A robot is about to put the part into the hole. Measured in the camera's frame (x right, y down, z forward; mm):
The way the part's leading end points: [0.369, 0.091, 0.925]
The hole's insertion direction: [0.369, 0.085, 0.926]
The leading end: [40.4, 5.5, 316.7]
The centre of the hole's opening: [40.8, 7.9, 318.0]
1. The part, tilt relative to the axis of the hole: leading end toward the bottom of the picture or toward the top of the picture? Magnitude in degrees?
Down, 0.4°

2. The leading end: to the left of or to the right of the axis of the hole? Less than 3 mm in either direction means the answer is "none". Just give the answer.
none

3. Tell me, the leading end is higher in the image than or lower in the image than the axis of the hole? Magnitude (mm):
Higher, 2.3 mm
